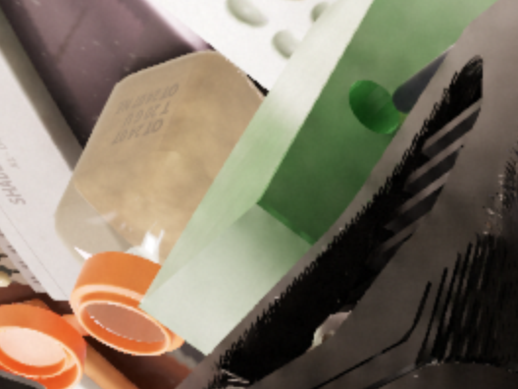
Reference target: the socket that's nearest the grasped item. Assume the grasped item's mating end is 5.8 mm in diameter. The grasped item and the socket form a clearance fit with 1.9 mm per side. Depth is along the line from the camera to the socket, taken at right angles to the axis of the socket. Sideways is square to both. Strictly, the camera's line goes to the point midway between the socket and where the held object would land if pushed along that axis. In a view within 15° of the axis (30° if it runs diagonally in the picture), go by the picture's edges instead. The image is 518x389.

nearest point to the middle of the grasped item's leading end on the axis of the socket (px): (376, 104)
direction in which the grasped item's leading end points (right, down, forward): [-0.58, 0.39, 0.72]
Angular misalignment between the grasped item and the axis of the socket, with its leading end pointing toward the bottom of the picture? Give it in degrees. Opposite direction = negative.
-4
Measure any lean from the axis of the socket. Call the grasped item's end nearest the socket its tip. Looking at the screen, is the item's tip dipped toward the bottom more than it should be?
No
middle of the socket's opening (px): (374, 106)
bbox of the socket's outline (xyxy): [348, 80, 399, 133]
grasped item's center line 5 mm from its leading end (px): (418, 91)
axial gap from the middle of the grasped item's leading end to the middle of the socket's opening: 0.6 mm
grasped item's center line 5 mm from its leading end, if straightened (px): (419, 87)
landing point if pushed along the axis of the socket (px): (398, 105)
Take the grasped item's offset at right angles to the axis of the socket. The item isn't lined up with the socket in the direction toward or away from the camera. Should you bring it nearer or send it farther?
Nearer
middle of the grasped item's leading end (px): (400, 103)
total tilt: 9°
